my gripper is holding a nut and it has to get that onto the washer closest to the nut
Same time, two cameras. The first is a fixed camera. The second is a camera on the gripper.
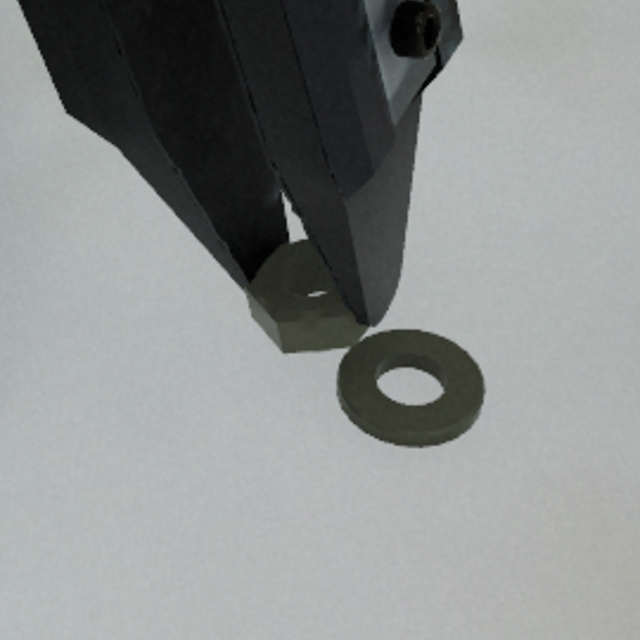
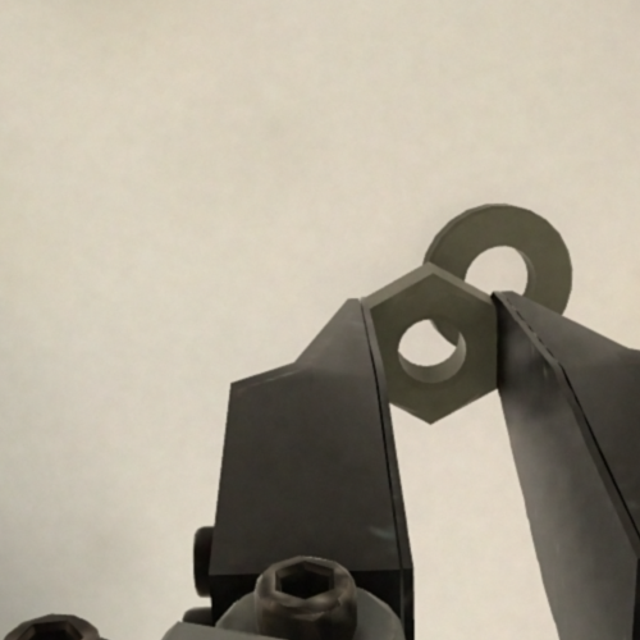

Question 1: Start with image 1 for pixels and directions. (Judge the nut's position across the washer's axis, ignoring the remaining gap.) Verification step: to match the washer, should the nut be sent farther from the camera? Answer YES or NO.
NO
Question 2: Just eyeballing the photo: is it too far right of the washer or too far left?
It's too far left.
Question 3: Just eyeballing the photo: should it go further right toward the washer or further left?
It should go further right.
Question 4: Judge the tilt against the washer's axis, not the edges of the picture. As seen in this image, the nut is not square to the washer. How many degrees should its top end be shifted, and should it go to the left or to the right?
12 degrees, to the right
